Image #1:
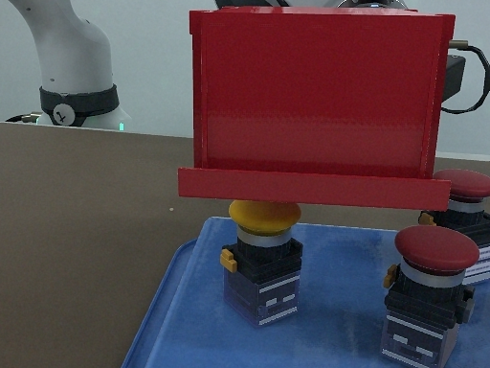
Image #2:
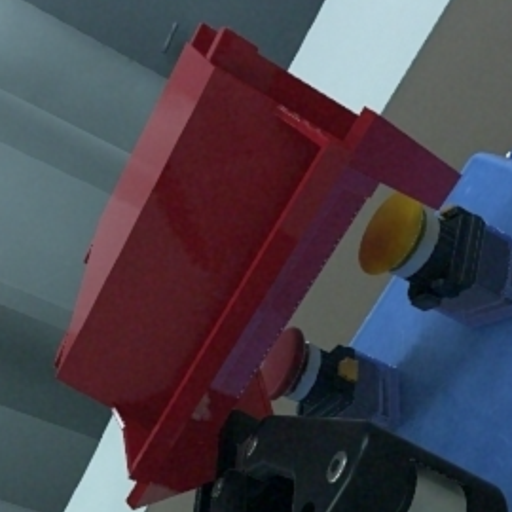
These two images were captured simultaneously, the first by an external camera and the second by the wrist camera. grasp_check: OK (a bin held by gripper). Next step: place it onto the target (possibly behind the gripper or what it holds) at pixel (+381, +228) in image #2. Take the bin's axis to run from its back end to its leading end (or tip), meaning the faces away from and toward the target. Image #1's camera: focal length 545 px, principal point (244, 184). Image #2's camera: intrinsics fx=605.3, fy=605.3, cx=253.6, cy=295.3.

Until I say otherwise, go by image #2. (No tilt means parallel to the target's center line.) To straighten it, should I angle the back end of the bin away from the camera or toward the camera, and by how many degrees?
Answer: Away from the camera, 3.0 degrees
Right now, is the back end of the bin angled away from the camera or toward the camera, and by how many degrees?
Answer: Toward the camera, 3.0 degrees
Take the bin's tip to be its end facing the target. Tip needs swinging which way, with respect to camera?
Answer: Toward the camera.
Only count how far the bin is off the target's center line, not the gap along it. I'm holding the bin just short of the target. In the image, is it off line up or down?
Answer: down
